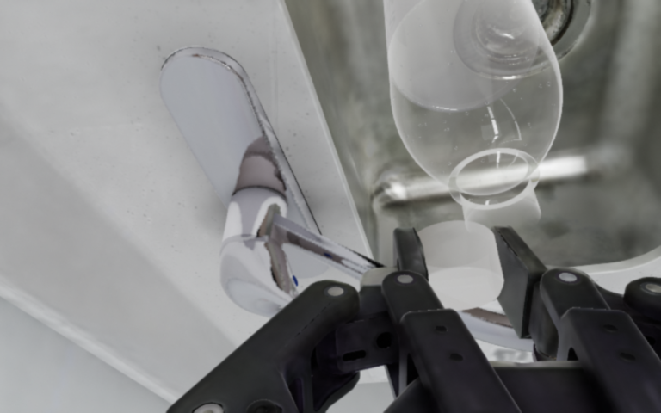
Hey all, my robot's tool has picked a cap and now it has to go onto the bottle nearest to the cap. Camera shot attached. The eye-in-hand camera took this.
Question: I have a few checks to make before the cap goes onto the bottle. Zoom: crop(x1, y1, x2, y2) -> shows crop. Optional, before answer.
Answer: crop(331, 30, 661, 360)
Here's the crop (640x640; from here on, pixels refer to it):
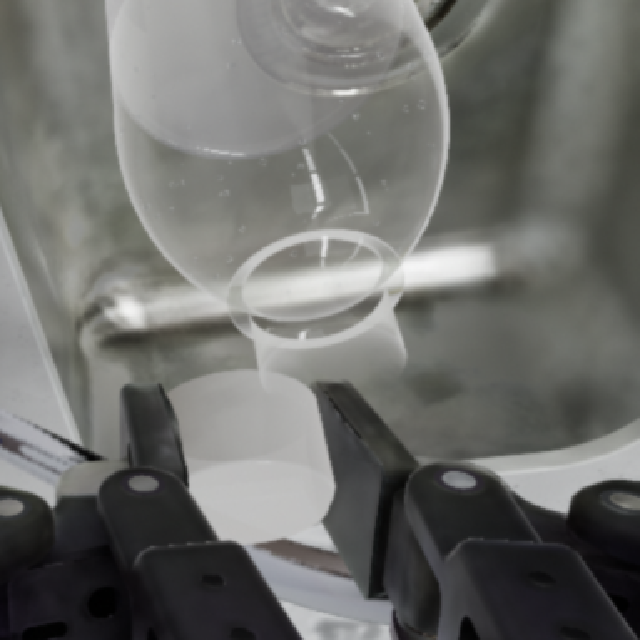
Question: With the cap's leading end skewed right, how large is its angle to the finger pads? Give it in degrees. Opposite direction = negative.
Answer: 0
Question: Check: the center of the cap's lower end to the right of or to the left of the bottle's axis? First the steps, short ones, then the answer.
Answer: Leading end at (232, 418), bottle at (315, 297)
Gap along the axis ≈ 27.1 mm
Pushed straight on, it lands at (215, 304)
Its miss has a component of 99.4 px left
Scale that way ≈ 5.32 px/mm
Offset = 99.4 / 5.32 = 18.7 mm
Answer: left
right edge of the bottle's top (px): (406, 280)
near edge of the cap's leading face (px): (219, 372)
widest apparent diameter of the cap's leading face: 170 px
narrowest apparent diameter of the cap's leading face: 90 px
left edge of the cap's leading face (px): (150, 431)
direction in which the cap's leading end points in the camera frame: [0.03, -0.79, 0.61]
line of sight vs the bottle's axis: 50°
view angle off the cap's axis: 58°
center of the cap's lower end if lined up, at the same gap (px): (343, 413)
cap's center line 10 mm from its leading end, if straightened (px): (240, 466)
